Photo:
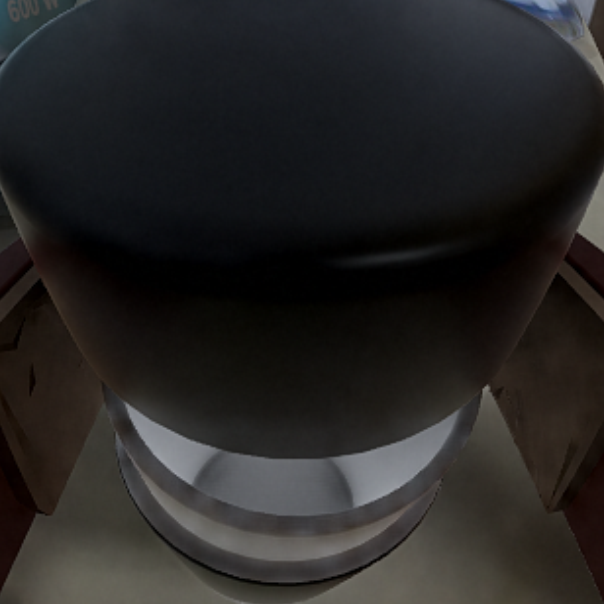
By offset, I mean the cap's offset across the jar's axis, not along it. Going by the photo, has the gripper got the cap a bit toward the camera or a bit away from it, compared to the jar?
A bit away from the camera, 8.2 mm.
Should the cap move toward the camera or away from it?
toward
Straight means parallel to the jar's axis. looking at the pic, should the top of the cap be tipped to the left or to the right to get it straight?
right
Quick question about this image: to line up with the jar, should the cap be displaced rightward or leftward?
It should be displaced rightward.
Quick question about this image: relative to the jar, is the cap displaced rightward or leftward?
It's displaced leftward.
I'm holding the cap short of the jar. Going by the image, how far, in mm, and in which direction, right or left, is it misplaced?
1.2 mm, left
